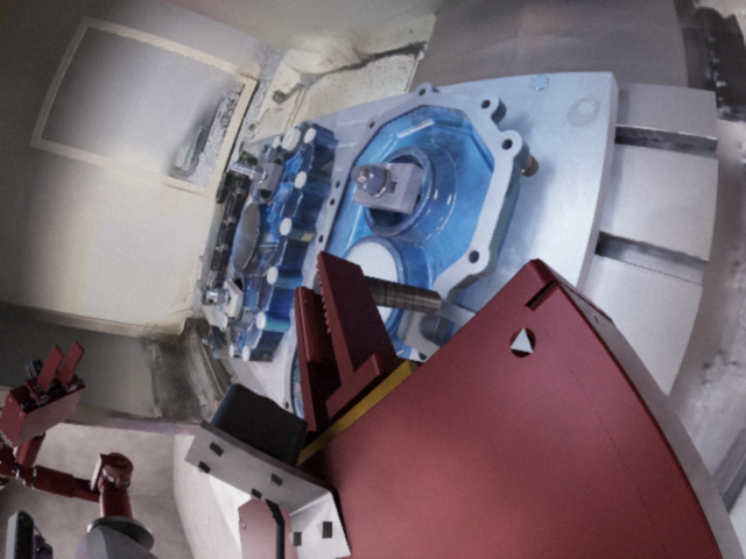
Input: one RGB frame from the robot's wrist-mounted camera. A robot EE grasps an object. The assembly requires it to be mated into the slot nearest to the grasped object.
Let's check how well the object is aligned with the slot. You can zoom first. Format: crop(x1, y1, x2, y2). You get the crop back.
crop(330, 220, 490, 380)
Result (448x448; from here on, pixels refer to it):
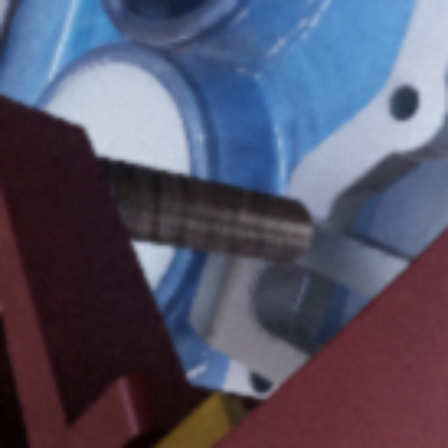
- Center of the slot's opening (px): [327, 321]
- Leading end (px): [286, 230]
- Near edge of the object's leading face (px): [312, 233]
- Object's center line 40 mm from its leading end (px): [163, 207]
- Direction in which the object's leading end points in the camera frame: [0.74, 0.16, 0.66]
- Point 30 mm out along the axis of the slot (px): [244, 314]
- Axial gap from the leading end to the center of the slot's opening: 13 mm
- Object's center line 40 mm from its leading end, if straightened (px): [162, 205]
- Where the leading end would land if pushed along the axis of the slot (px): [318, 236]

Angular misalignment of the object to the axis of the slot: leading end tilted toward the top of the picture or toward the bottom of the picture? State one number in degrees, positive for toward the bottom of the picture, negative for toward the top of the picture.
-1

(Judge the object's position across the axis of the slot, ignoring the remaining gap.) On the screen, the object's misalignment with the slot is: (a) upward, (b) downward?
(a) upward

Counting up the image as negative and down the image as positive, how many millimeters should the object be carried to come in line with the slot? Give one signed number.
+20 mm

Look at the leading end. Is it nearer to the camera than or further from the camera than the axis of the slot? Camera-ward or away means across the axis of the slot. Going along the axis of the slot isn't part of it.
Further

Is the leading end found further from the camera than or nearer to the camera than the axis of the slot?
Further
